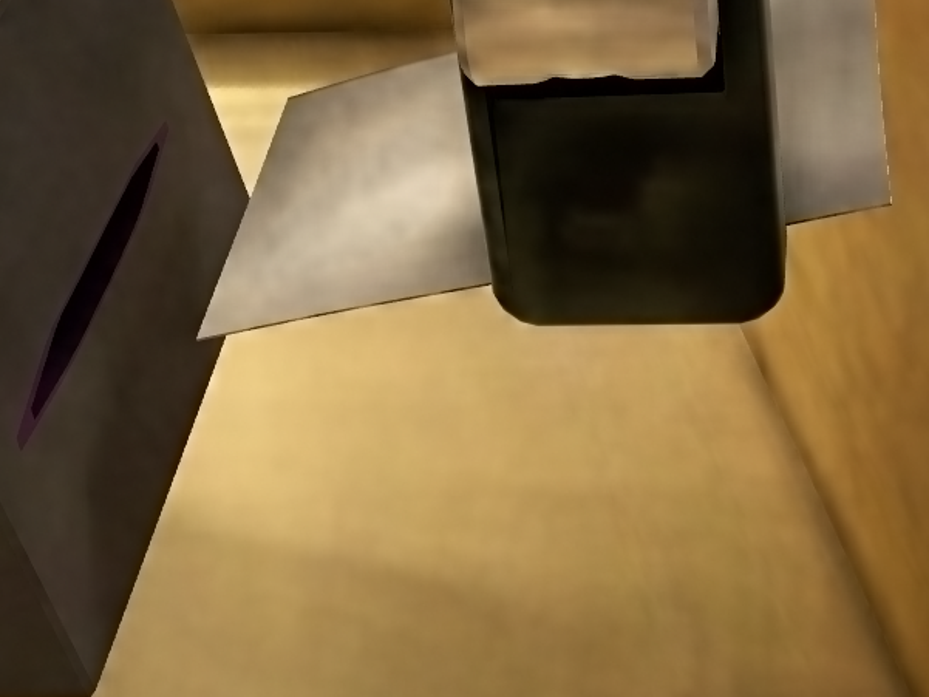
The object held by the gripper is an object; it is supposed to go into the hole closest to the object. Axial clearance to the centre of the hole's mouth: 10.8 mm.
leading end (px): x=241, y=211
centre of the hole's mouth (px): x=100, y=268
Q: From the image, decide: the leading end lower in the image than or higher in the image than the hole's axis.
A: higher
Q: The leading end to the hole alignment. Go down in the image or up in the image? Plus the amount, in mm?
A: 4 mm down
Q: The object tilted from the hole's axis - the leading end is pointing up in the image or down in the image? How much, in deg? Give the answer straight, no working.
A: 5.7 deg down
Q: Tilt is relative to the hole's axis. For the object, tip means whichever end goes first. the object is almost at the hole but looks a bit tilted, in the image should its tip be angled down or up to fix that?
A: its tip should be angled up.
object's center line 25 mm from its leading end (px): x=494, y=151
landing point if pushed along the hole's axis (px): x=137, y=224
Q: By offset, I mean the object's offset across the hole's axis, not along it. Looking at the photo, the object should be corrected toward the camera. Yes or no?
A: Yes
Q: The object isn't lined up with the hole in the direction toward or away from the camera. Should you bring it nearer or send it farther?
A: Nearer
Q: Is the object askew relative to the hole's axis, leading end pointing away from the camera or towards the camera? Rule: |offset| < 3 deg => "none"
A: none
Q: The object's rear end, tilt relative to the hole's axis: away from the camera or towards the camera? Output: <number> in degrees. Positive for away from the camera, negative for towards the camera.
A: -1.0
